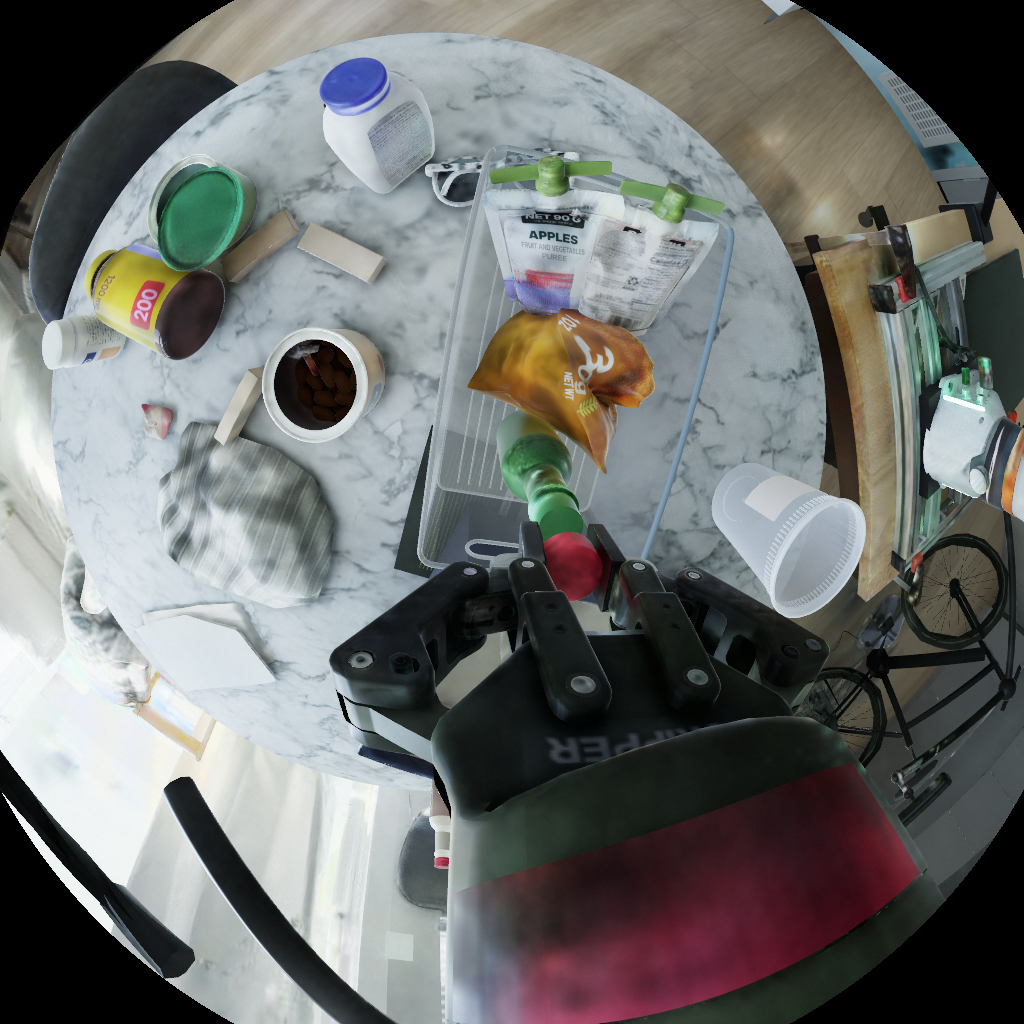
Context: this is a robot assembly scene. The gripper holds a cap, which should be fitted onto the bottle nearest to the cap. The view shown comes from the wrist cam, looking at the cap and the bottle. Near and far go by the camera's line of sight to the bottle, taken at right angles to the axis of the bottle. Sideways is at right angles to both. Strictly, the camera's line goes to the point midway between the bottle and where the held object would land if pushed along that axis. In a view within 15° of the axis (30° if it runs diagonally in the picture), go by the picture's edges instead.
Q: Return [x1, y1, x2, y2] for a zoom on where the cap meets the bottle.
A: [460, 490, 610, 640]
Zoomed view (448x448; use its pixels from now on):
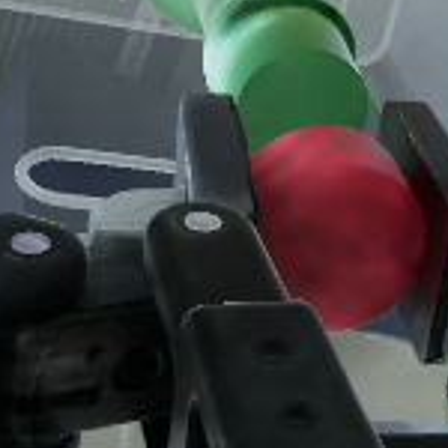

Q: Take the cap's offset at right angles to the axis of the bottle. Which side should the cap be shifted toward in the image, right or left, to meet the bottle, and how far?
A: Right, 2.9 mm

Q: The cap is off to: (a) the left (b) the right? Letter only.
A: a
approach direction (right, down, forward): [-0.07, -0.41, 0.91]
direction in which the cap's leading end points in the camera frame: [-0.07, -0.34, 0.94]
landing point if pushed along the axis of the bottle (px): [282, 114]
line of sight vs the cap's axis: 29°
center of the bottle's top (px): [302, 112]
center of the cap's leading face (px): [316, 206]
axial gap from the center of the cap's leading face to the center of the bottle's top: 27.4 mm
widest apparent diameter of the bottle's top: 138 px
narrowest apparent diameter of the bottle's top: 119 px
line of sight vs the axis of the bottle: 29°
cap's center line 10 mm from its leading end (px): [331, 242]
